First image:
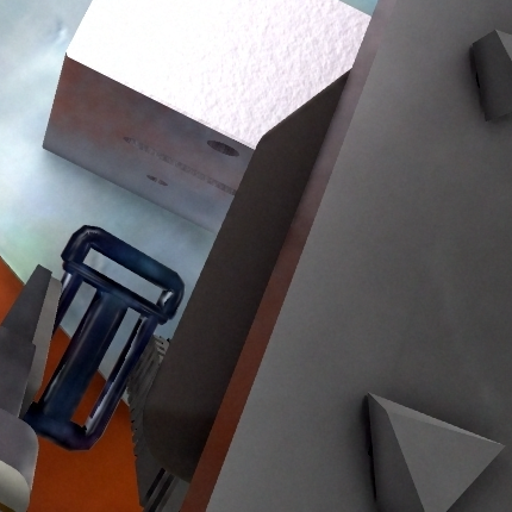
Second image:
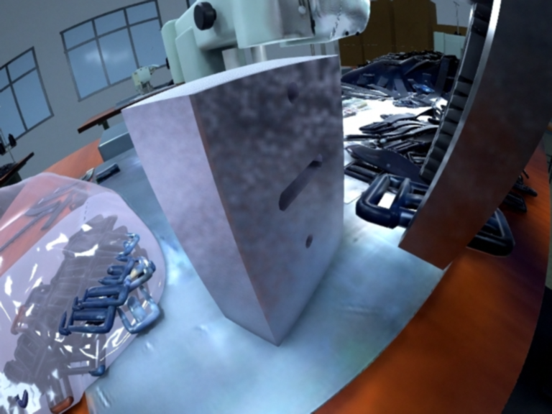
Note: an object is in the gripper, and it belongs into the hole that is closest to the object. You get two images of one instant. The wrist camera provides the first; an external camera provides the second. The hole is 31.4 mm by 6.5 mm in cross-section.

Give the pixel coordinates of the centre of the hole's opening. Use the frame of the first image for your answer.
(183, 167)
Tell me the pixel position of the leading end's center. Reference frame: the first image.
(137, 249)
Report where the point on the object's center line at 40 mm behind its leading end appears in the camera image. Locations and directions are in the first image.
(49, 418)
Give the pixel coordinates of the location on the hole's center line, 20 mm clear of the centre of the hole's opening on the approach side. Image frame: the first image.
(148, 246)
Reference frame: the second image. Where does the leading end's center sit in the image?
(367, 190)
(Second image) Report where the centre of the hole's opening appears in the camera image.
(303, 179)
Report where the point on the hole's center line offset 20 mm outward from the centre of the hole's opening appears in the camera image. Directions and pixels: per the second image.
(362, 191)
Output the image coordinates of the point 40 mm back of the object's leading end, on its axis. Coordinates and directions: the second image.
(498, 228)
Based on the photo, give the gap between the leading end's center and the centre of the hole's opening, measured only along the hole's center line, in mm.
22.0 mm
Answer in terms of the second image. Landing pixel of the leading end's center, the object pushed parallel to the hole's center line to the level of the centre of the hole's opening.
(300, 177)
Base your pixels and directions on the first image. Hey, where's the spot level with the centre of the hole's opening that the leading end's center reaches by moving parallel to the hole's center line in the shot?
(177, 162)
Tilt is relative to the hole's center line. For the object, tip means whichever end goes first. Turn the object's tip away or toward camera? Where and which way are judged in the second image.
toward
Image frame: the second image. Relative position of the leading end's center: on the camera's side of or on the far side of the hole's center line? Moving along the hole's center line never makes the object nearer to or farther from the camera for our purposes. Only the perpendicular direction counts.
Camera's side
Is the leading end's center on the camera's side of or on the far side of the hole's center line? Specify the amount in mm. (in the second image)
Camera's side, 2.9 mm
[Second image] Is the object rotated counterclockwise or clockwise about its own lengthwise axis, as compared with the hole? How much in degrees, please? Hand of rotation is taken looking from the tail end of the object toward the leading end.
Clockwise, 11°
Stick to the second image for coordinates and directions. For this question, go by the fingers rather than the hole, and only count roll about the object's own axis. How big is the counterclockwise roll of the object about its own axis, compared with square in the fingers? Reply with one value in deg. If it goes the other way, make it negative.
-12
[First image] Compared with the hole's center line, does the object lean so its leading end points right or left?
Right
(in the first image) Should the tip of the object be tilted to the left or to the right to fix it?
The tip should be tilted to the left.
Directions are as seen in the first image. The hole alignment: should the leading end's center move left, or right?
Right
